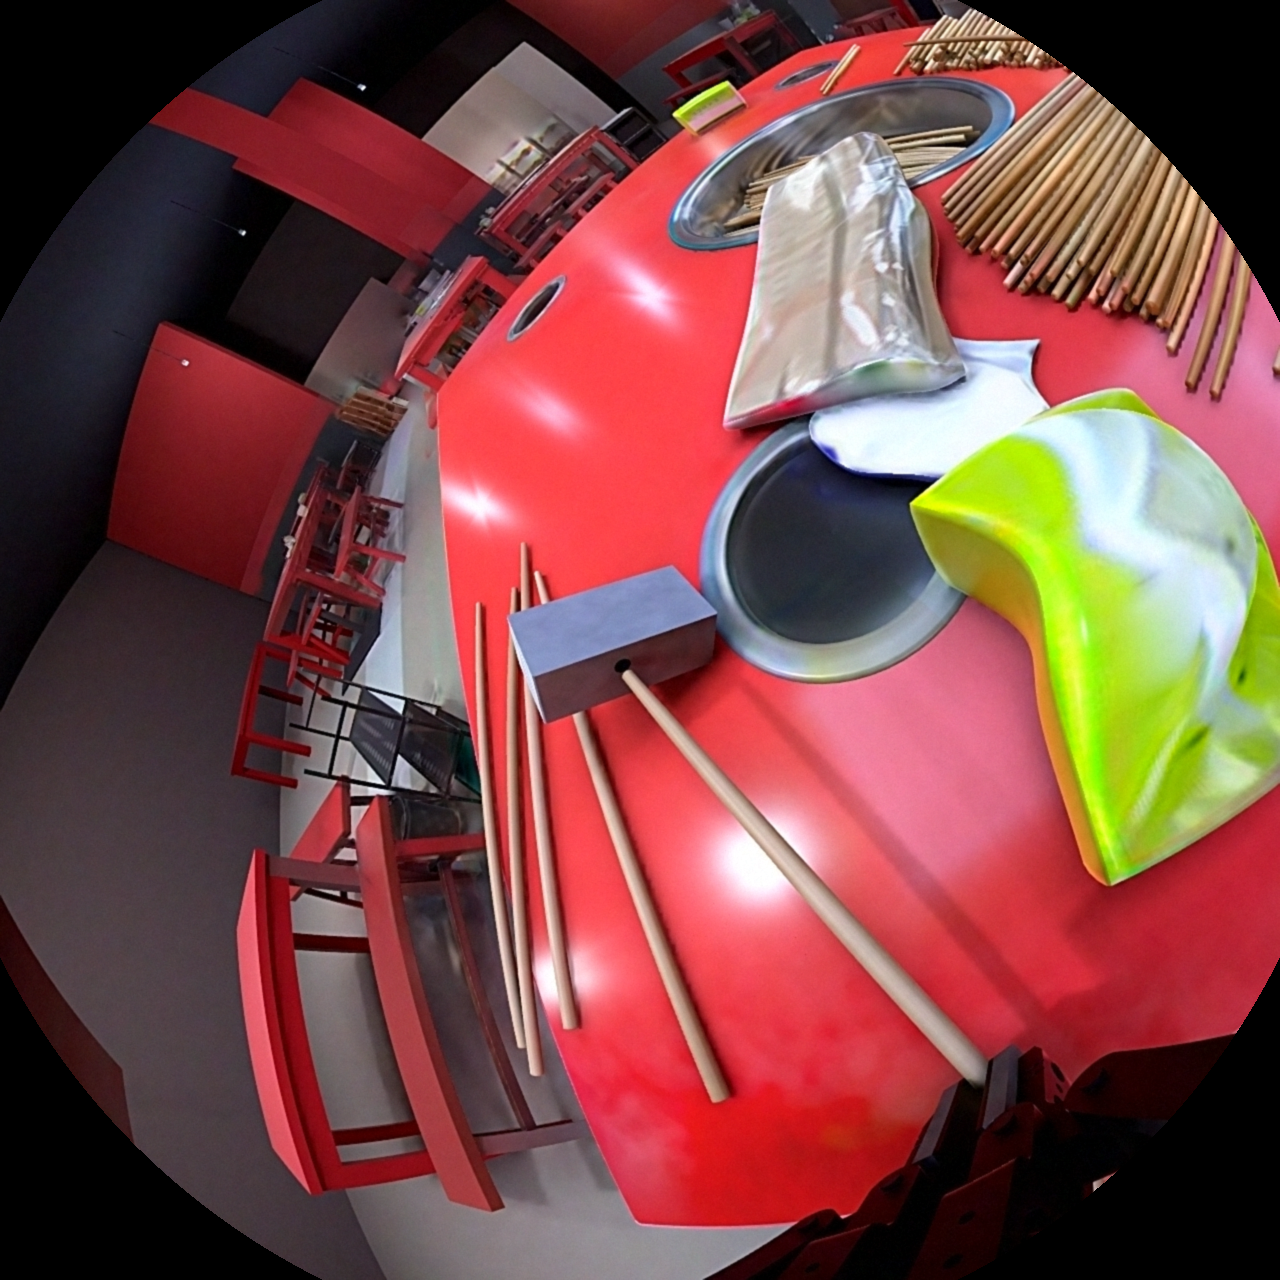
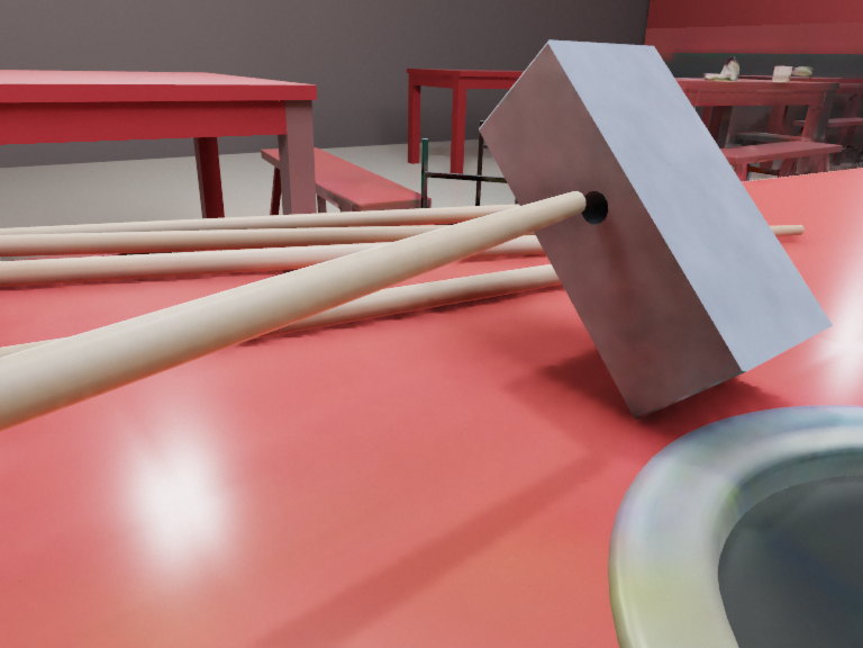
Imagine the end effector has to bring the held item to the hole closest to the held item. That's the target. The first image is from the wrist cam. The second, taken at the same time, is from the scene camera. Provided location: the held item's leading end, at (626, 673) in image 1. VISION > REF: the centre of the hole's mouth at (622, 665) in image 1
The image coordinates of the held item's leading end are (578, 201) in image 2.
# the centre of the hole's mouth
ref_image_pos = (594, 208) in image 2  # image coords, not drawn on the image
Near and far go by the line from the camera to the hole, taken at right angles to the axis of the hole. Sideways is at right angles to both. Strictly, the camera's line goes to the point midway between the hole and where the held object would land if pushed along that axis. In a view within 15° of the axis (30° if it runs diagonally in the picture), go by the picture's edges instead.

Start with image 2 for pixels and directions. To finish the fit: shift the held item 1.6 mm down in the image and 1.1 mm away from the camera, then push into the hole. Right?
Not yet. Swing the held item's rear end 6° up in the image and 3° away from the camera, pivoting on its leading end. Then make that move, and slide it straight in.
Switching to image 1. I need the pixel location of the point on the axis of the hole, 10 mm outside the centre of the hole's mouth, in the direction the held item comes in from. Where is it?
(634, 684)
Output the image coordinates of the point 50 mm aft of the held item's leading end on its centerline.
(714, 776)
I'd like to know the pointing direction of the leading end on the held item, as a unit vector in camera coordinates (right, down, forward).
[-0.53, -0.56, 0.64]
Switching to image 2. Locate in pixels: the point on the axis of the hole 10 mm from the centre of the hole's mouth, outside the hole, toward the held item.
(560, 214)
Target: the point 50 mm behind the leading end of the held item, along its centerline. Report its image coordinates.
(365, 272)
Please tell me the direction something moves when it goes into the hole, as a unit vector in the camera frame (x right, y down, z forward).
[0.78, -0.22, 0.59]
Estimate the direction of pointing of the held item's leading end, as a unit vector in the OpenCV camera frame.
[0.73, -0.31, 0.61]
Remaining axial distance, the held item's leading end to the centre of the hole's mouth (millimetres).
5.8 mm
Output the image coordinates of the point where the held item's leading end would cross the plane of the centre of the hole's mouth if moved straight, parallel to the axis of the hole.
(597, 198)
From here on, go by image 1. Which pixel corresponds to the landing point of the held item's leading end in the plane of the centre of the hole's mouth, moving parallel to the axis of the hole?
(619, 663)
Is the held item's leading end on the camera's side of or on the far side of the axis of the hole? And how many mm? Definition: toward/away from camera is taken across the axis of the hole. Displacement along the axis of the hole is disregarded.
camera's side, 2.0 mm
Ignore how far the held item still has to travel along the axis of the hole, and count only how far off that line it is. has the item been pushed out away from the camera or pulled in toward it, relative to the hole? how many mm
pulled in toward the camera, 2.0 mm
